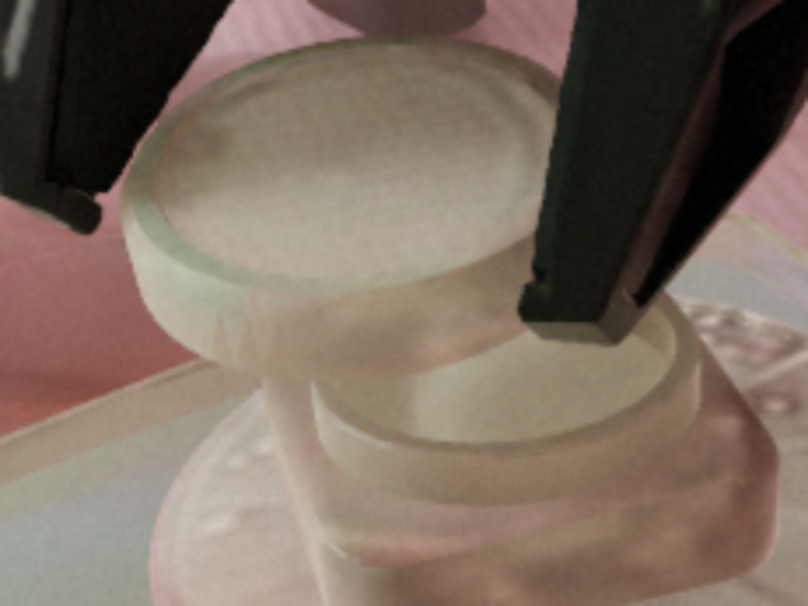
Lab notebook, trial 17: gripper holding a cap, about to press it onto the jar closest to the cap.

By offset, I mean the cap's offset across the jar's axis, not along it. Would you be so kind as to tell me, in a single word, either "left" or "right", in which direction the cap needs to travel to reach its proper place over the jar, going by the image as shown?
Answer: right
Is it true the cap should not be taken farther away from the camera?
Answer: Yes
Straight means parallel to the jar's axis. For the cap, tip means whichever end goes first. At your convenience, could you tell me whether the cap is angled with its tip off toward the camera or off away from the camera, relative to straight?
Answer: Away
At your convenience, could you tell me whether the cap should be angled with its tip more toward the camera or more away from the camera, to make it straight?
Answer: Toward
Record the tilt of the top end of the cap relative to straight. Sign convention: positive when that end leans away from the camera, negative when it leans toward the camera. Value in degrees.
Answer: -10°
